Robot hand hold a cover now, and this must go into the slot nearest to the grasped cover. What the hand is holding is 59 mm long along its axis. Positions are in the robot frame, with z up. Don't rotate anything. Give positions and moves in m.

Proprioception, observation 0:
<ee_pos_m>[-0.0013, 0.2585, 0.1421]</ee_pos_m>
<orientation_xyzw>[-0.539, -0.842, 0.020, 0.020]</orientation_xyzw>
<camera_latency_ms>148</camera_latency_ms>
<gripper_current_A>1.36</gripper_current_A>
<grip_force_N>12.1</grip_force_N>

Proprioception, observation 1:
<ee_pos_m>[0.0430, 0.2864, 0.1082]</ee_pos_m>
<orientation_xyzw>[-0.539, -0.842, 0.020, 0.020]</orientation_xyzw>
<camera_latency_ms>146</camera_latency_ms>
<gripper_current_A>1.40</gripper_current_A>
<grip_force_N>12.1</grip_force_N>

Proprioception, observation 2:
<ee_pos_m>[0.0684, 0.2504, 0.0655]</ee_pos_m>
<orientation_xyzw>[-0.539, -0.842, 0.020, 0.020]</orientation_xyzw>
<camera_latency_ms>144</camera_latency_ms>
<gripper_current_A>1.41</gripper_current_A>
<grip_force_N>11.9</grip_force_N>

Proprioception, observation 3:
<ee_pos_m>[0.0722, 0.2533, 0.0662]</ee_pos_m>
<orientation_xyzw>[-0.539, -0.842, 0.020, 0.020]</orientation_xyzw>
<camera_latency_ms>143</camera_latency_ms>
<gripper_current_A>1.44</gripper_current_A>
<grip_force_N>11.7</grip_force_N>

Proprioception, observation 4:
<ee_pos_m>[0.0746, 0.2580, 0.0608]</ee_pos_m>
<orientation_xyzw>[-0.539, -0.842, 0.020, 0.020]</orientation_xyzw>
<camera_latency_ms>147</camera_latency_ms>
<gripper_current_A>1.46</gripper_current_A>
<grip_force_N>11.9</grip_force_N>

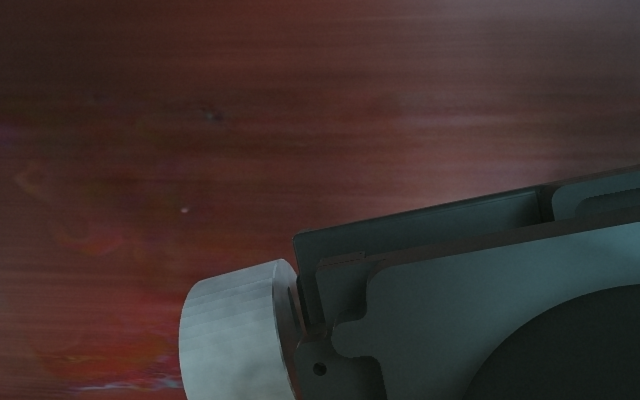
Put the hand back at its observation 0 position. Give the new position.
[-0.0013, 0.2585, 0.1421]
